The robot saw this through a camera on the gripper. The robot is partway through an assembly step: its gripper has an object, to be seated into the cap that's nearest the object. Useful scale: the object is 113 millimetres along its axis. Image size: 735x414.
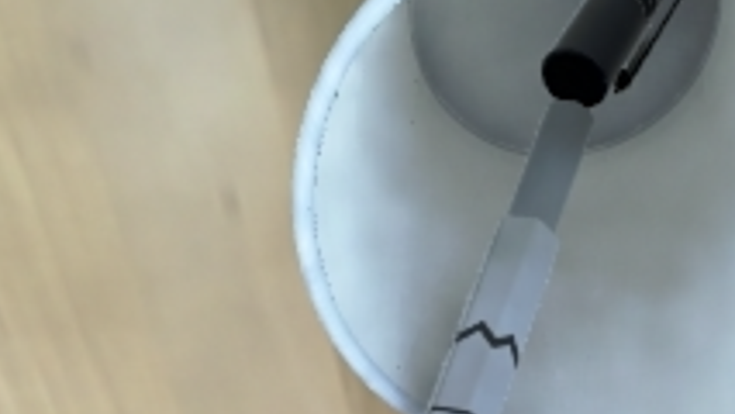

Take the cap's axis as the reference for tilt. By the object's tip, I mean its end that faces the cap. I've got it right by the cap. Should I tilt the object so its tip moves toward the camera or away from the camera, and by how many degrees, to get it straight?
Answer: Tip away from the camera, 2°
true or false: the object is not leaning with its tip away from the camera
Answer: true
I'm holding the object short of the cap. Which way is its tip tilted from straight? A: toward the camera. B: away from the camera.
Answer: A
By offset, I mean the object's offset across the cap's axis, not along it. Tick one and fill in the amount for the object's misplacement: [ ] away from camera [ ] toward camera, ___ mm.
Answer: Away from camera, 3.8 mm
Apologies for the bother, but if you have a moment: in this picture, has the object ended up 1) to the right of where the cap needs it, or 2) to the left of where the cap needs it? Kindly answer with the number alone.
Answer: 1
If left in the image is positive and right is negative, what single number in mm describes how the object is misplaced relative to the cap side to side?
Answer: -2.9 mm
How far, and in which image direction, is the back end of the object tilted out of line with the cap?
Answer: 9° to the right
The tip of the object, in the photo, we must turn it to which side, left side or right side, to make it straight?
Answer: right
